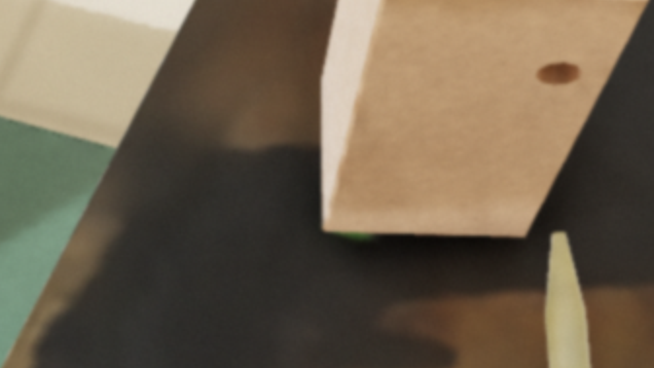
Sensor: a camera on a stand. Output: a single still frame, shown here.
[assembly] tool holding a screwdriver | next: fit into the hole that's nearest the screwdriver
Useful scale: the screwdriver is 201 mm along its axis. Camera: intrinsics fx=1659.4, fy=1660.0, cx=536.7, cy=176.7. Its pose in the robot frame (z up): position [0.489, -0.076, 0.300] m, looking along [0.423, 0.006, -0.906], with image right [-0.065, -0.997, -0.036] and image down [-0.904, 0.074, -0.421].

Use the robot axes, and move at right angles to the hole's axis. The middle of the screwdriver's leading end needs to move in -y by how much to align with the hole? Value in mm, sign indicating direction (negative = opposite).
2.1
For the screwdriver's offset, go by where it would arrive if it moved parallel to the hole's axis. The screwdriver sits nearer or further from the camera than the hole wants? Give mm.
Nearer, 5.9 mm.
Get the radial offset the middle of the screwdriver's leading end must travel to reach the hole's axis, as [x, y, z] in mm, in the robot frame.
[0.0, -2.1, -5.9]
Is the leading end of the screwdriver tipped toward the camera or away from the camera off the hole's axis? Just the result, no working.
toward
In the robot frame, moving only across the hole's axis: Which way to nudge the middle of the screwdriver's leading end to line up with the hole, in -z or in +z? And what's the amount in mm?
5.9 mm -z
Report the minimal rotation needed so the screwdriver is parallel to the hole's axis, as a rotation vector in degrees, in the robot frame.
[0, 13, -1]
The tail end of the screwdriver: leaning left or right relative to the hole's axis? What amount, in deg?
1° right
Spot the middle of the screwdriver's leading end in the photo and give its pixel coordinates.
(558, 233)
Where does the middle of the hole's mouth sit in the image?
(559, 73)
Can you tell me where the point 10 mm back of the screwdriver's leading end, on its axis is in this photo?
(564, 299)
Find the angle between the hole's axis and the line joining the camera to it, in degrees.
62
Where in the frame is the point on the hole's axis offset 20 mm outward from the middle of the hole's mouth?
(568, 187)
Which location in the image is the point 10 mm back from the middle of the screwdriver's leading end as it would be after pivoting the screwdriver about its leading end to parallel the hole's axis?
(563, 296)
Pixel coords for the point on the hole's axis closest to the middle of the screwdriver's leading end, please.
(573, 247)
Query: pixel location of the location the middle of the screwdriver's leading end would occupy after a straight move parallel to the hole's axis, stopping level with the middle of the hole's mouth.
(545, 57)
